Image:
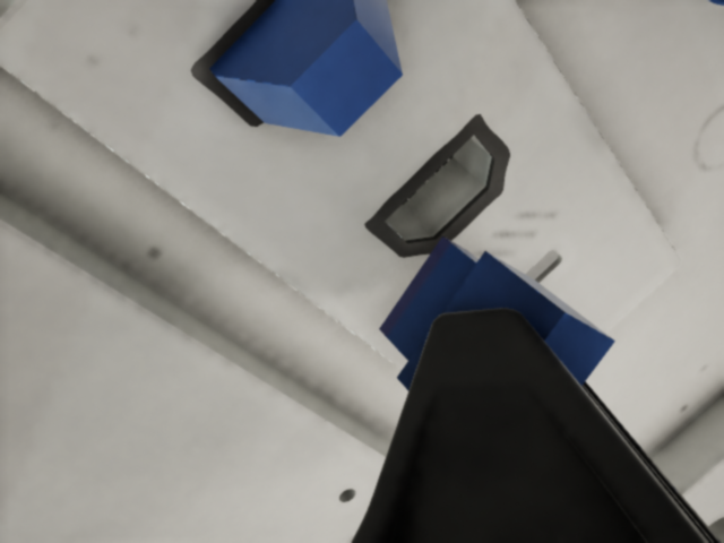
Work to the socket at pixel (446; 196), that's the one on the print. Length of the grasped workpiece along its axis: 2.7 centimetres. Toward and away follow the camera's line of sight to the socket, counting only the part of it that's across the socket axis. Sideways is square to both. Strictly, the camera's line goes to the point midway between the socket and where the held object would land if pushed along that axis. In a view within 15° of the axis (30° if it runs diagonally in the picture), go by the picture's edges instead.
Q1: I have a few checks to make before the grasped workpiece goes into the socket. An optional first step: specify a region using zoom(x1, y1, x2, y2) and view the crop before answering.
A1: zoom(140, 40, 560, 460)
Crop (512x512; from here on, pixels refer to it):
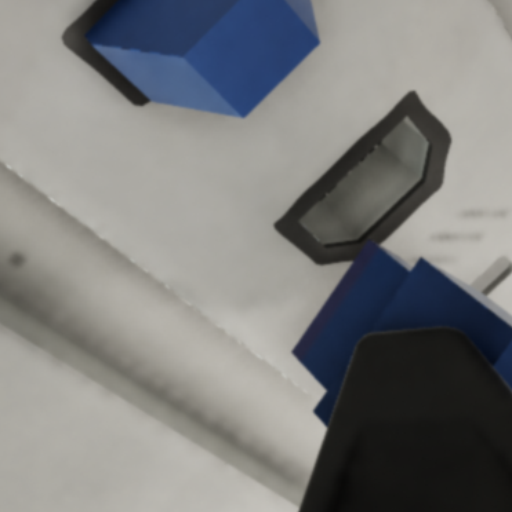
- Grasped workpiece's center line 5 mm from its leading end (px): (372, 327)
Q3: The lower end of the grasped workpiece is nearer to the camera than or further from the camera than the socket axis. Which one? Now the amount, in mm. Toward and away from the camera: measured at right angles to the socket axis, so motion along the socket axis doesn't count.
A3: Further, 3.7 mm
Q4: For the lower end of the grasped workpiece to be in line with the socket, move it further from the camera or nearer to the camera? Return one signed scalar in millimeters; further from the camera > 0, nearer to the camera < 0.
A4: -3.7
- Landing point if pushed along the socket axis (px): (319, 269)
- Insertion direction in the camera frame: [-0.39, -0.53, 0.75]
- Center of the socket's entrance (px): (373, 191)
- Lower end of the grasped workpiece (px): (350, 306)
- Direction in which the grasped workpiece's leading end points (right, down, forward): [-0.46, -0.46, 0.75]
